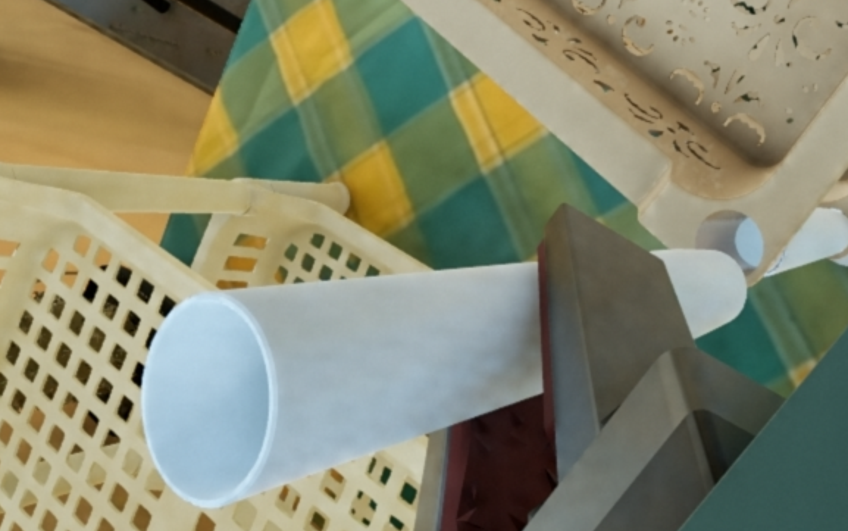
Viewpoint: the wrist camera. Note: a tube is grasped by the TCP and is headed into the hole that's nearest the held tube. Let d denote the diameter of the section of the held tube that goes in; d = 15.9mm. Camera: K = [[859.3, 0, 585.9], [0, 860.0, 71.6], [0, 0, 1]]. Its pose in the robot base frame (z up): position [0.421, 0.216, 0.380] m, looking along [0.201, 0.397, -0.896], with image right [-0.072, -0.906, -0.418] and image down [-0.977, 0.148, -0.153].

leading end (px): [712, 287]
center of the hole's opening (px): [728, 245]
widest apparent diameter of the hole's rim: 72 px
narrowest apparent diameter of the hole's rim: 68 px
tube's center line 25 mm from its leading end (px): [661, 298]
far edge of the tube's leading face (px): [679, 292]
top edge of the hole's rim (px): [721, 209]
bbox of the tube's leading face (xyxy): [678, 249, 747, 325]
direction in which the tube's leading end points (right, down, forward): [0.50, 0.13, 0.86]
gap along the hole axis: 21.5 mm
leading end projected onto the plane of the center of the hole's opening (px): [739, 280]
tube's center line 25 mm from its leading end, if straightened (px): [672, 296]
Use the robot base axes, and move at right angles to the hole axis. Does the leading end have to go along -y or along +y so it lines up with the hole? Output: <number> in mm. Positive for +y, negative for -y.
1.7
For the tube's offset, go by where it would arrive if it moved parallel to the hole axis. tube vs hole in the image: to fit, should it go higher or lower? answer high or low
high
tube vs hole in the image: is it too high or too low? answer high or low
low
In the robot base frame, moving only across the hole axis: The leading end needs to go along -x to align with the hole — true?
no
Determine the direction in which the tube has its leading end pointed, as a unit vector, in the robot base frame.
[0.01, -0.09, -1.00]
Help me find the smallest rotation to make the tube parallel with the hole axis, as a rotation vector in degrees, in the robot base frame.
[5, 0, 0]
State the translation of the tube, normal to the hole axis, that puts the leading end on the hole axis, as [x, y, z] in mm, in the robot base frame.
[8.1, 1.7, 0.0]
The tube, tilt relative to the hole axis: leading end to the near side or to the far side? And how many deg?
near side, 5.1°
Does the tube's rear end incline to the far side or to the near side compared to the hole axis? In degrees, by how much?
far side, 5.1°
